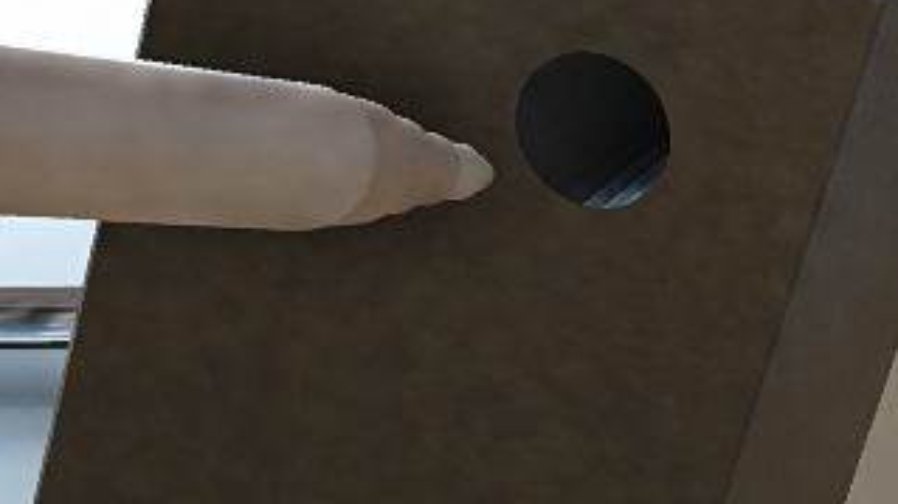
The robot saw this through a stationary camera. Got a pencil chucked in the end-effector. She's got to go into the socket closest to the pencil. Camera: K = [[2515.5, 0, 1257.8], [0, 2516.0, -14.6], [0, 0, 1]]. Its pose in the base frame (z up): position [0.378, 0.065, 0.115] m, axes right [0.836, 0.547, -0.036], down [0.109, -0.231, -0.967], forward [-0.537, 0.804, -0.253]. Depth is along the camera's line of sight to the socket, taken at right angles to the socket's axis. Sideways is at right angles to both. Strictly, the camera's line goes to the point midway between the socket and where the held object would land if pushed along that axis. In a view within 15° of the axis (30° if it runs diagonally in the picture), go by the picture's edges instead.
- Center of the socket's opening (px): x=592, y=130
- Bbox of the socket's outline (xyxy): [515, 51, 670, 208]
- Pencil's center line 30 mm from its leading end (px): x=159, y=142
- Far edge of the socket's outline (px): x=533, y=172
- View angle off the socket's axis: 31°
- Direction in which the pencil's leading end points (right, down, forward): [0.25, 0.13, 0.96]
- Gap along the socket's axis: 3 mm
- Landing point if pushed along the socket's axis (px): x=503, y=161
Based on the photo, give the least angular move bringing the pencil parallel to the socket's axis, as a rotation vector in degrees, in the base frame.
[20, 9, 5]
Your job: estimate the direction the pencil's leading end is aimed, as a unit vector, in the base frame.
[-0.29, 0.88, -0.37]
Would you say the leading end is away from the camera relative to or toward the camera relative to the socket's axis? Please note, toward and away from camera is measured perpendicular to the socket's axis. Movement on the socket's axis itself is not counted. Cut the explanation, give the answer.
Away
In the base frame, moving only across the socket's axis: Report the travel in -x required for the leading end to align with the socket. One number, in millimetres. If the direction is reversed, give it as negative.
-6
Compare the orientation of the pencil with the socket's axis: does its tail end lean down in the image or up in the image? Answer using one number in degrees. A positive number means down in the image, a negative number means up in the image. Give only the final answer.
-21
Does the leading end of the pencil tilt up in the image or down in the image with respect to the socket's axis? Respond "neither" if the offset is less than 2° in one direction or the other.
Down
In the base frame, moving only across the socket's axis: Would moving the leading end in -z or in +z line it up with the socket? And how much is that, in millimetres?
+z, 2 mm
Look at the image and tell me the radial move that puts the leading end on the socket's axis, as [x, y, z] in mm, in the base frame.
[5.7, 2.4, 2.2]
